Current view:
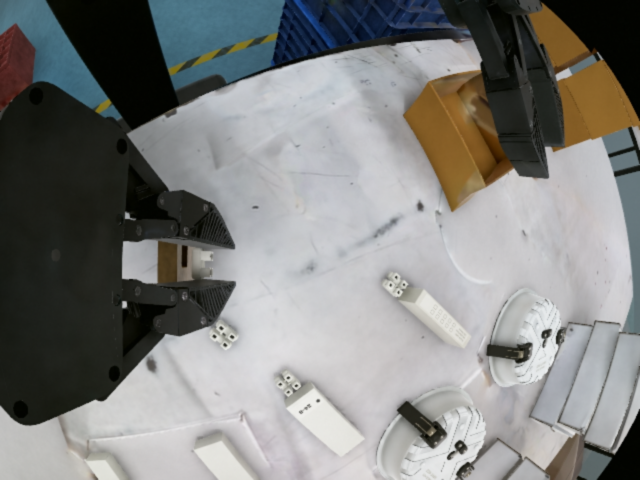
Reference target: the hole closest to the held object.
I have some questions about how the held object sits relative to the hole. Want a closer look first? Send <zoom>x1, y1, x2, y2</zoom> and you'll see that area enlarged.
<zoom>150, 210, 260, 320</zoom>
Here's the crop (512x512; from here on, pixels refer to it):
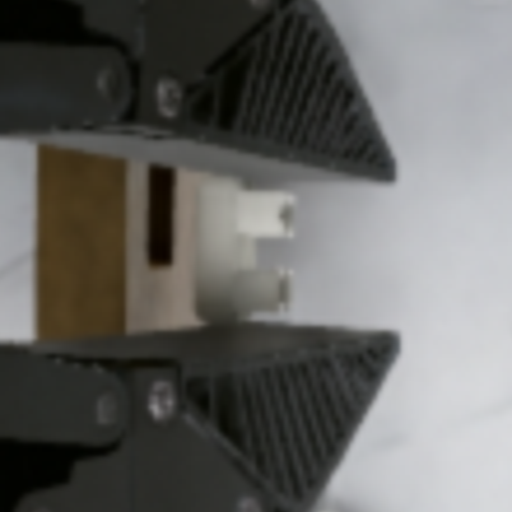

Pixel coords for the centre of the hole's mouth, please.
[161, 189]

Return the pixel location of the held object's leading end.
[202, 250]

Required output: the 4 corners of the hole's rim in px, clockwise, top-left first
[150, 103], [177, 117], [173, 267], [146, 269]

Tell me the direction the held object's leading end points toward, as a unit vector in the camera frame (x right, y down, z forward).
[-0.97, -0.03, -0.25]

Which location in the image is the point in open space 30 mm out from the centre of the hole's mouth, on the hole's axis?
[341, 193]

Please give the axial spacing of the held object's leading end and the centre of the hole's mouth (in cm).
0.76

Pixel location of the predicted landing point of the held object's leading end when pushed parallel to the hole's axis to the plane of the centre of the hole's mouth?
[156, 248]

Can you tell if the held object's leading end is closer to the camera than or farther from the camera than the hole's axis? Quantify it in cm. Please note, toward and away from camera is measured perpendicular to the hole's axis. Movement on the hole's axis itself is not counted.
Unclear from this view: somewhere between 0.80 cm closer and 0.60 cm farther. A closer look or another angle would help.

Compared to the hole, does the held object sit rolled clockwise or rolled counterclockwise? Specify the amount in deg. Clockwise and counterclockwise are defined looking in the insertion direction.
0.7° clockwise

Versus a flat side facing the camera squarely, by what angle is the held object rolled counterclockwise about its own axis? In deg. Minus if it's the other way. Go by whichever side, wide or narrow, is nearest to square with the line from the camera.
-0.3

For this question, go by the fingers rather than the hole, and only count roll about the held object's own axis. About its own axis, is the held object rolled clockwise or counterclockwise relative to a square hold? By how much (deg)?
0.1° clockwise
